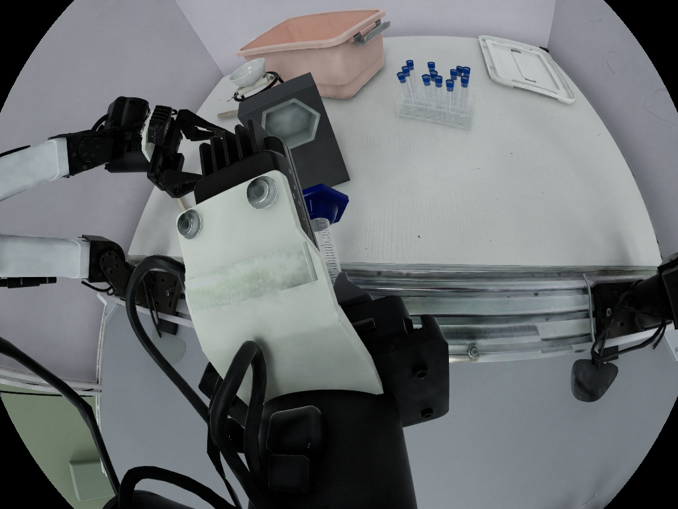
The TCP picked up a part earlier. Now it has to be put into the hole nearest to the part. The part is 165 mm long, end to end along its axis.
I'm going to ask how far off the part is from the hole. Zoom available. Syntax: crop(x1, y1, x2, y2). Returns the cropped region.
crop(170, 20, 400, 250)
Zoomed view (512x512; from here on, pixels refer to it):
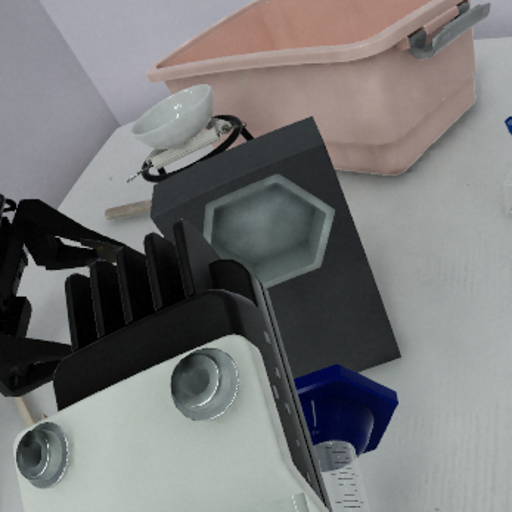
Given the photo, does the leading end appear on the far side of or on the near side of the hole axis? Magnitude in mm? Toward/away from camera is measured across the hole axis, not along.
3 mm to the far side
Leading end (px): [320, 417]
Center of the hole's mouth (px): [266, 236]
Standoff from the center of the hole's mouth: 118 mm
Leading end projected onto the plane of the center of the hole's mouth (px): [279, 238]
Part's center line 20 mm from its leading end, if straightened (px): [330, 461]
